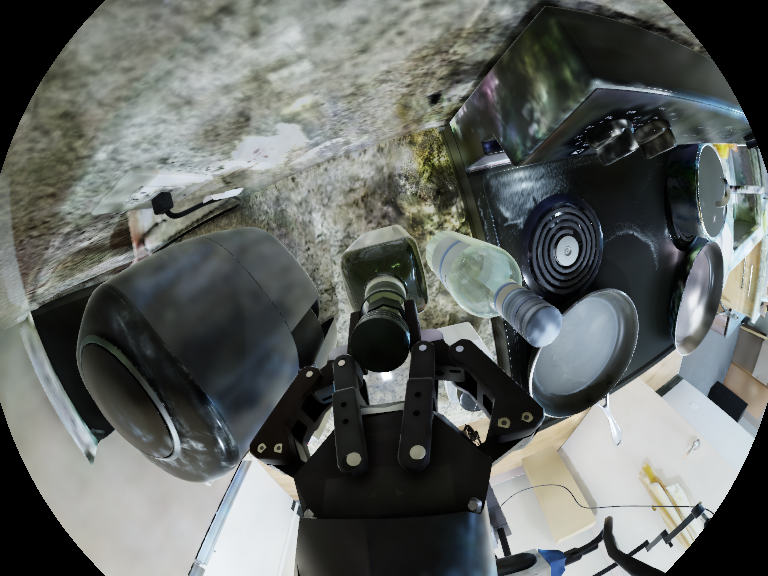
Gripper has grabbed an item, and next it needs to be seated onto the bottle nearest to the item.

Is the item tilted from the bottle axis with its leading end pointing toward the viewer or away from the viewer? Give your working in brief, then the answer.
Leading end at [382, 335]
10 mm back along its center line: [380, 341]
If it were straight, that would be at [382, 343]
The difference has a component of 1.2 px toward the viewer
At about 1.65 px/mm, that's 1.2 / 1.65 = 0.7 mm
Its rear end leans asin(0.7 / 10) = 4° that way, so its leading end points away from the viewer
Answer: away
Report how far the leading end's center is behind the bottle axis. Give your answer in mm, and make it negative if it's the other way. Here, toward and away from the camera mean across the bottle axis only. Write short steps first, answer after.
Leading end at [382, 335], bottle at [385, 324]
Gap along the axis ≈ 5.1 mm
Pushed straight on, it lands at [382, 331]
Its miss has a component of 6.9 px away from the viewer
Scale that way ≈ 1.56 px/mm
Offset = 6.9 / 1.56 = 4.4 mm
Answer: 4.4
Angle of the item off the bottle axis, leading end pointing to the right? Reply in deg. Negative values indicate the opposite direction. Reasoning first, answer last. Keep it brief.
Leading end at [382, 335]
10 mm back along its center line: [380, 341]
If it were straight, that would be at [382, 343]
The difference has a component of 1.6 px to the left
At about 1.87 px/mm, that's 1.6 / 1.87 = 0.9 mm
Its rear end leans asin(0.9 / 10) = 5° that way, so its leading end points to the right
Answer: 5
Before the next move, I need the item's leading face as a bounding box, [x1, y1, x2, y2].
[355, 308, 409, 359]
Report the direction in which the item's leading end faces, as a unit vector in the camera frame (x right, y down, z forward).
[0.09, -0.20, 0.98]
